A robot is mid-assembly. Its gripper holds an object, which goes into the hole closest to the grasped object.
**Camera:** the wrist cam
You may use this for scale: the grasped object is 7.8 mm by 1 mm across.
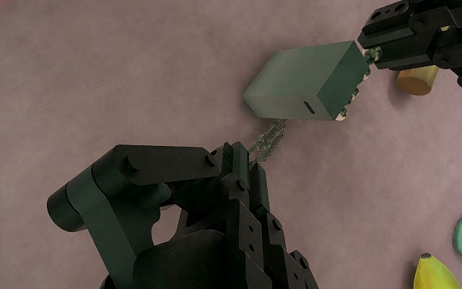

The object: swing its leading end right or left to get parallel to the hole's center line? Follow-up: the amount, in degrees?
Left, 4°
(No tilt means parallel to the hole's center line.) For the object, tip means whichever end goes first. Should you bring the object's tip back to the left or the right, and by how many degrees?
The left, 4°
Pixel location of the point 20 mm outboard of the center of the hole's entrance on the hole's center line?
[289, 136]
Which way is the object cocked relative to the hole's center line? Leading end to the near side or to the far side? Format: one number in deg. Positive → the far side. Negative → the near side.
+2
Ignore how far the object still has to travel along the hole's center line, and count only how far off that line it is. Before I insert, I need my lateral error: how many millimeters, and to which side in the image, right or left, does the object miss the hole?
8 mm, left
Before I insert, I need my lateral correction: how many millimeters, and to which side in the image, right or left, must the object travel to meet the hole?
8 mm, right
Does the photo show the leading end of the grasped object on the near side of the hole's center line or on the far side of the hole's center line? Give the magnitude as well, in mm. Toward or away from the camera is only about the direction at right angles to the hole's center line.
Near side, 4 mm
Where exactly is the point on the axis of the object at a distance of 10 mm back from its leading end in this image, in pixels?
[258, 150]
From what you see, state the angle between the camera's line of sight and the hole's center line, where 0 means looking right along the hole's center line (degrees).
61°
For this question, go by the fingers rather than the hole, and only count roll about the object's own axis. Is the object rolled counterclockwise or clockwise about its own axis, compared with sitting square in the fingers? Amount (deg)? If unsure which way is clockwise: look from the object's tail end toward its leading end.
Hard to tell from this view: somewhere between 13° clockwise and 16° counterclockwise. I'd look again from closer, or from another side.
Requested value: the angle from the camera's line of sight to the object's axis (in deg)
64°
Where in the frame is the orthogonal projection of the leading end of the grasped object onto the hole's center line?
[282, 147]
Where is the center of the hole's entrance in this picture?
[309, 107]
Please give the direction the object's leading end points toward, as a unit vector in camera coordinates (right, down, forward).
[0.60, -0.71, 0.37]
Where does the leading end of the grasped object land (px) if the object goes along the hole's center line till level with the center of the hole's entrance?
[298, 95]
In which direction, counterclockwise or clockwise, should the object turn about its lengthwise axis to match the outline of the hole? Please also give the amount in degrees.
Can't tell exactly from this view: somewhere between 8° clockwise and 21° counterclockwise. A closer look or another angle would help.
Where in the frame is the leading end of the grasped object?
[270, 135]
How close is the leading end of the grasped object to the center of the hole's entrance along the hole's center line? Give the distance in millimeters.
27 mm
